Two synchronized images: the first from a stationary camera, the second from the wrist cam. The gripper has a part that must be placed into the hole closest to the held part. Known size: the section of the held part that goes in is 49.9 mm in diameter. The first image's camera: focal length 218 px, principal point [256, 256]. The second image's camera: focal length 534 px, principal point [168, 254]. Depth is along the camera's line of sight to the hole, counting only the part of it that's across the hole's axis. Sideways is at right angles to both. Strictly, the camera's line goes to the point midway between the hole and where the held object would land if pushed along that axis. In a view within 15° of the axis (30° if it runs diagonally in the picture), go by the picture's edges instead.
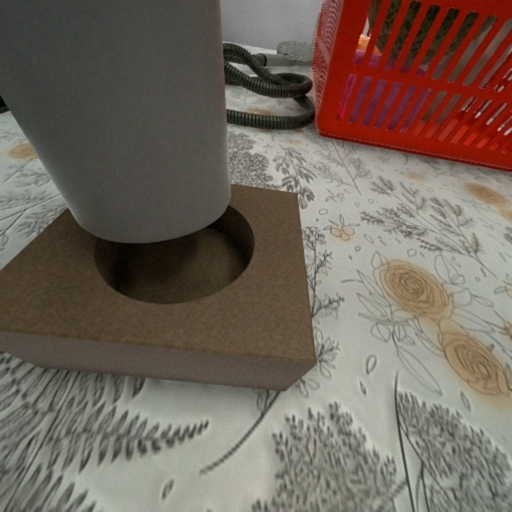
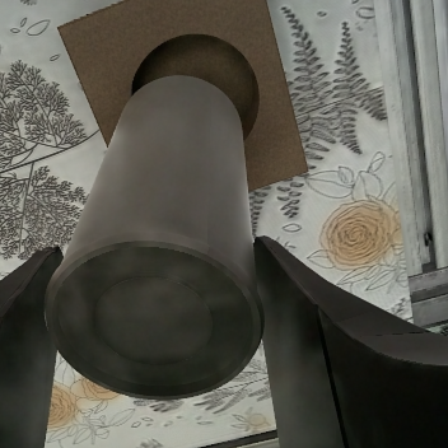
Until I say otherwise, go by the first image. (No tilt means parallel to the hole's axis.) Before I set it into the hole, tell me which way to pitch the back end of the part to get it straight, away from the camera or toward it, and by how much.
Toward the camera by 9°
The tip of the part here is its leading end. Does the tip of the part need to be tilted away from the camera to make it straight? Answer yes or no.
yes
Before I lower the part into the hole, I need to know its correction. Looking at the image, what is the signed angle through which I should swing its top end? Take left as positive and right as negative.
-2°
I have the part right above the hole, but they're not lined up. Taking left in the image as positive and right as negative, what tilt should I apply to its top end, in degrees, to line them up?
-2°
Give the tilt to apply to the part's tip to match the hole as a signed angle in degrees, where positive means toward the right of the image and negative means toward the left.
-2°
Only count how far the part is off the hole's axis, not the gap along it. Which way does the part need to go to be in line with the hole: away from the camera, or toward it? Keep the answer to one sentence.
It needs to go toward the camera.
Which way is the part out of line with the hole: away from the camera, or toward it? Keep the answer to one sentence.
It is out of line away from the camera.
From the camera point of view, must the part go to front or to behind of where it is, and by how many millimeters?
To front, 12 mm
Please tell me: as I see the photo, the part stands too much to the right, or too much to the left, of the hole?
Too much to the left
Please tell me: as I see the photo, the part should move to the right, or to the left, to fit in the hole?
To the right
